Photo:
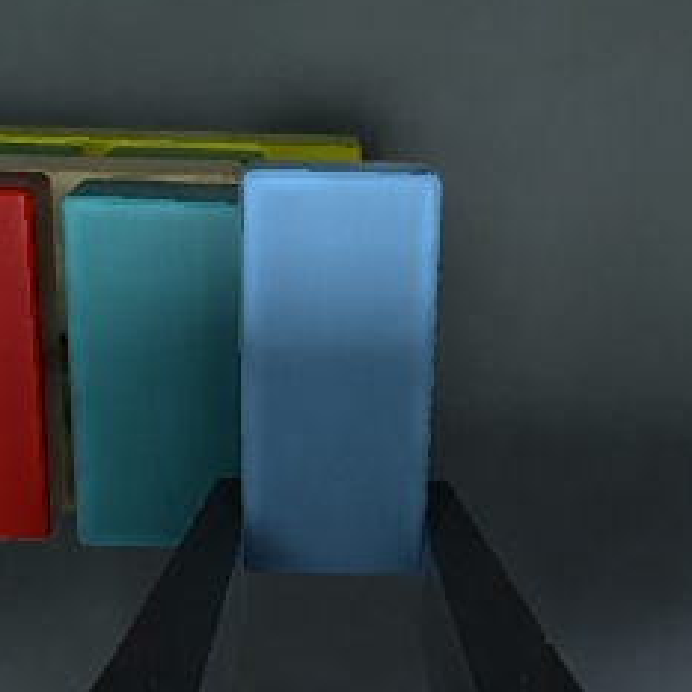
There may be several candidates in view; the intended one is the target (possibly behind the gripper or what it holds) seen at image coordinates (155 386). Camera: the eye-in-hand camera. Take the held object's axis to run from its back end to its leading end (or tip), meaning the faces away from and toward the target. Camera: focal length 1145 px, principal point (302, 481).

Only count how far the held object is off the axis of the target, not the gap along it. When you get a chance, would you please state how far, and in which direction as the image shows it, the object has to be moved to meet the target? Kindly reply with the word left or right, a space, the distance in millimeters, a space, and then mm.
left 25.3 mm
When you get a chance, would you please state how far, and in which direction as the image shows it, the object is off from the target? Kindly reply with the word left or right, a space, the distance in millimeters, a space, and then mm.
right 25.3 mm
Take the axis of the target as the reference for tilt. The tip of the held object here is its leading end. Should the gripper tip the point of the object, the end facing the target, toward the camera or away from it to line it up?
Toward the camera
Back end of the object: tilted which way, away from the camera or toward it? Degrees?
Toward the camera, 4°
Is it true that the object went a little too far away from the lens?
No
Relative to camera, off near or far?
Near
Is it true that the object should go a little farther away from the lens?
Yes
